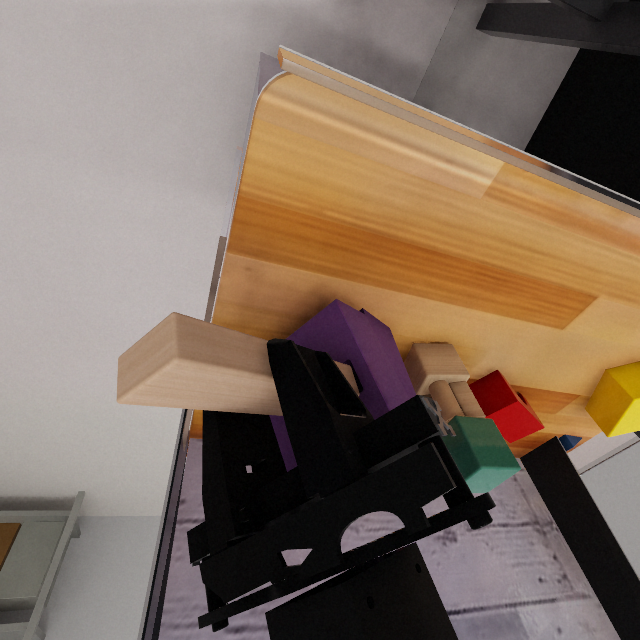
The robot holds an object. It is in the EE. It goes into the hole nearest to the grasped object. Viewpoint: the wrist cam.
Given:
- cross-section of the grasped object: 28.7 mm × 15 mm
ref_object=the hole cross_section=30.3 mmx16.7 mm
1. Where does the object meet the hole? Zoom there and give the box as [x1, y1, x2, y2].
[120, 180, 470, 530]
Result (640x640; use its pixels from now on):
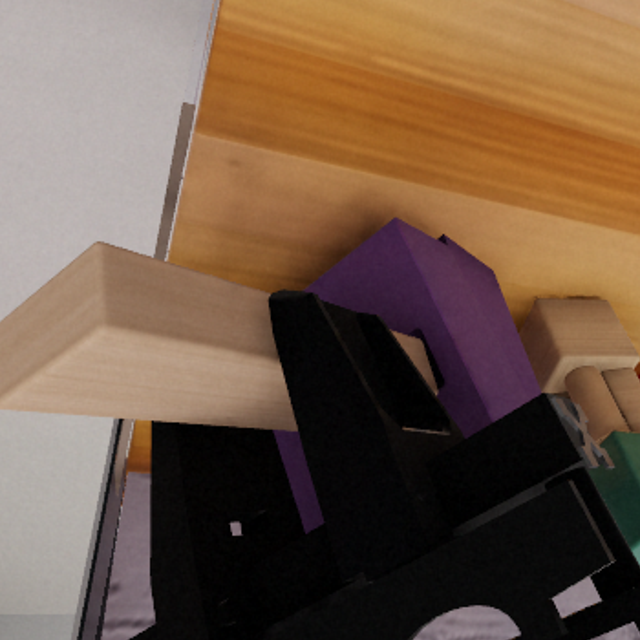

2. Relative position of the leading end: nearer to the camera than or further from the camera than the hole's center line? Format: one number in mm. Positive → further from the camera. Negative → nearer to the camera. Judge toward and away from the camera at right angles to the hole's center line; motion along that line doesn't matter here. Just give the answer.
-0.3

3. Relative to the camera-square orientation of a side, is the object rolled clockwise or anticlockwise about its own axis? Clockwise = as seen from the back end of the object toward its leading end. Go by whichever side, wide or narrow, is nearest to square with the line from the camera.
Anticlockwise

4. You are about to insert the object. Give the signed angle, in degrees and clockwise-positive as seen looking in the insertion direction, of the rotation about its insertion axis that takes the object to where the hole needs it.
-7°

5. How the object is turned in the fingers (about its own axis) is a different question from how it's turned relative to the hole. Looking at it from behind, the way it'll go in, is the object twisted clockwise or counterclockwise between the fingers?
clockwise

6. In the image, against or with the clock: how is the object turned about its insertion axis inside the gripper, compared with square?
with the clock

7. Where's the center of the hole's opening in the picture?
(387,384)

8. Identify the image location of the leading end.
(386,388)

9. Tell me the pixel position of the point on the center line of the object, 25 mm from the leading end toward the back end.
(322,376)

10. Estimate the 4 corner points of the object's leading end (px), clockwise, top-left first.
(337,382), (422,337), (441,394), (350,436)

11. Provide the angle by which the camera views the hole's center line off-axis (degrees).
35

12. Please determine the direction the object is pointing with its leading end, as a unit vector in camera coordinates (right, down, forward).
[0.59, 0.26, 0.76]

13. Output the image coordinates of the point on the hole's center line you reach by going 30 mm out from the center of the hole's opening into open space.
(309,371)

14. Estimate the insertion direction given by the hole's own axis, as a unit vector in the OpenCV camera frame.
[0.59, 0.26, 0.76]

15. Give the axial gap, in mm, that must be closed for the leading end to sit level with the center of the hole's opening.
0.6 mm

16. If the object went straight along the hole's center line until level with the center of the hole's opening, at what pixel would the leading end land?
(387,388)

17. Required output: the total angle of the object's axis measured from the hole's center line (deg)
0
